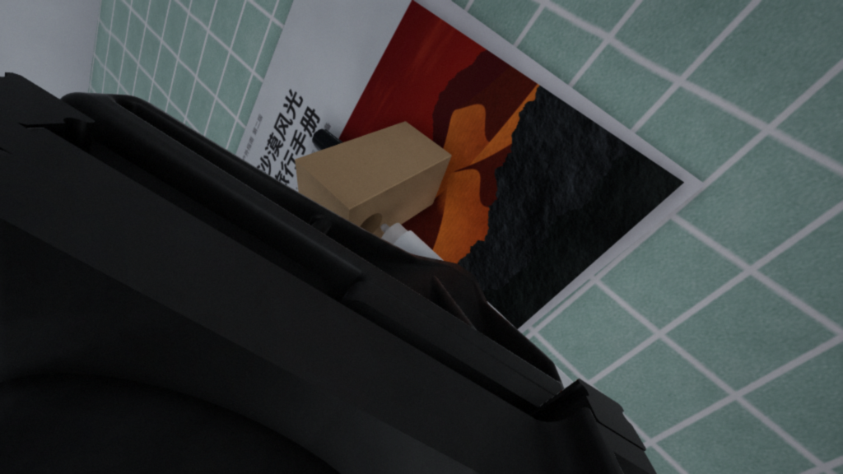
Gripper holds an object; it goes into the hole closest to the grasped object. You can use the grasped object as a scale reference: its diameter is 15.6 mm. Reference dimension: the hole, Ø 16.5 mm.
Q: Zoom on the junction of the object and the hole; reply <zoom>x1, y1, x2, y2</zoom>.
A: <zoom>340, 170, 440, 270</zoom>
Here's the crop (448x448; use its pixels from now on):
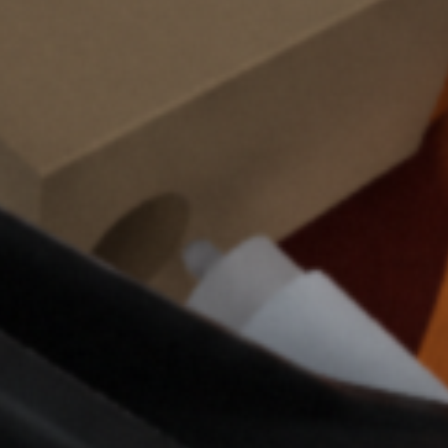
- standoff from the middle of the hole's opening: 3 mm
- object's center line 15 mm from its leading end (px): [283, 335]
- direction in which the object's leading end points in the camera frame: [-0.72, -0.66, 0.22]
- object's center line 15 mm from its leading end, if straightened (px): [284, 331]

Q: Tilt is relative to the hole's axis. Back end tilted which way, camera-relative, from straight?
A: Away from the camera.
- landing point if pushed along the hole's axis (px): [168, 227]
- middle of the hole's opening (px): [134, 252]
